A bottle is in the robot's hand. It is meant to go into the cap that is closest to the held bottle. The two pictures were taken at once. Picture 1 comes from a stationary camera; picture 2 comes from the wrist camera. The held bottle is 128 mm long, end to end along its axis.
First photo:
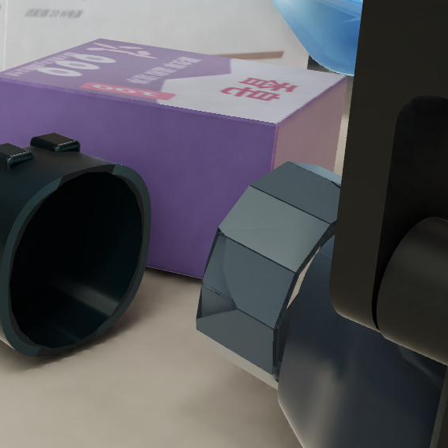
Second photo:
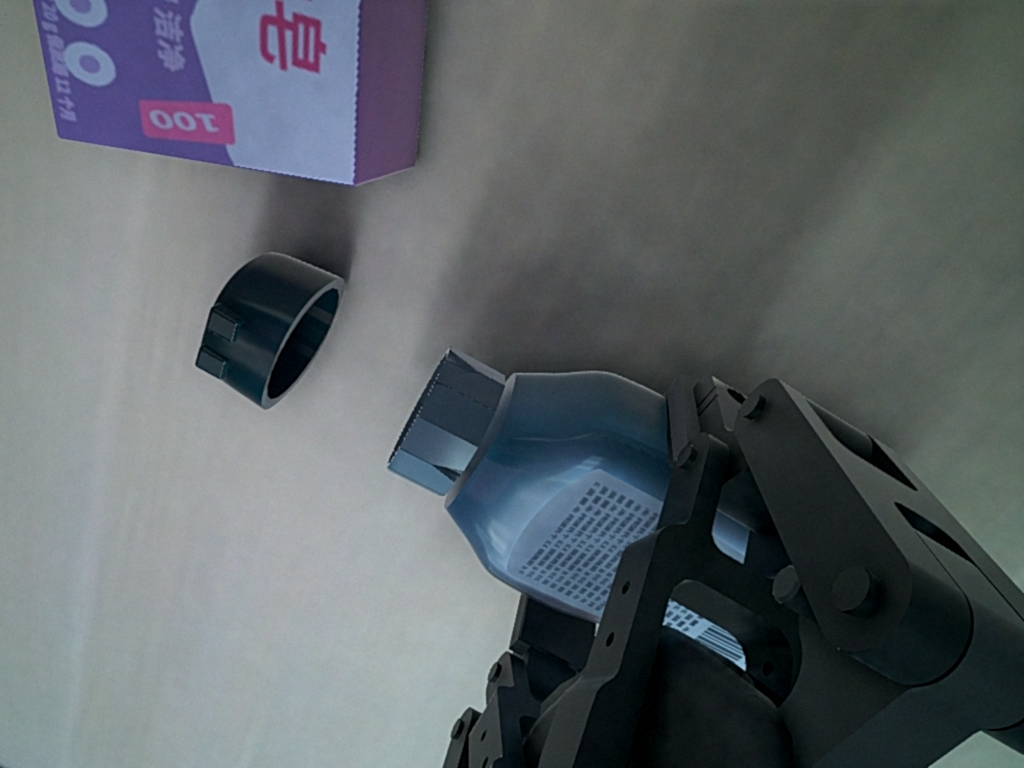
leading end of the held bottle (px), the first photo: [265, 258]
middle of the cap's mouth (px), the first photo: [79, 260]
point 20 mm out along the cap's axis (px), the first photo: [160, 297]
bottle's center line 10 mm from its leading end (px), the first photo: [313, 283]
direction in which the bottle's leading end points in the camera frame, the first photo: [-0.66, -0.38, 0.64]
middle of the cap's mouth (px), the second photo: [304, 343]
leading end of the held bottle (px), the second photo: [417, 407]
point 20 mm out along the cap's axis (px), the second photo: [369, 379]
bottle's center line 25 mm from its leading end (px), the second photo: [502, 452]
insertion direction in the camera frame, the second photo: [-0.87, -0.49, -0.07]
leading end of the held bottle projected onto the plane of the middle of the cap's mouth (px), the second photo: [292, 337]
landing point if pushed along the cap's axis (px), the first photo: [112, 197]

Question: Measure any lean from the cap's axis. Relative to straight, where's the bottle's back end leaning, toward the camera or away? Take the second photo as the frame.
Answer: It's leaning away from the camera.

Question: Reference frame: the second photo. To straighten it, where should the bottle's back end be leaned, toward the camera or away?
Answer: It should be leaned toward the camera.

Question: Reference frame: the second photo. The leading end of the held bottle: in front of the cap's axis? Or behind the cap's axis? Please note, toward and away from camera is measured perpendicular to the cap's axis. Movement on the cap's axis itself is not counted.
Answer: in front

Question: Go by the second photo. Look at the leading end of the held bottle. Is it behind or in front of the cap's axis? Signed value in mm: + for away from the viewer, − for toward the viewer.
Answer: -13.3

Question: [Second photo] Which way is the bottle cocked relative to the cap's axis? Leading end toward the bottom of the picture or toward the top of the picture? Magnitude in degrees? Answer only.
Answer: 1 degree down
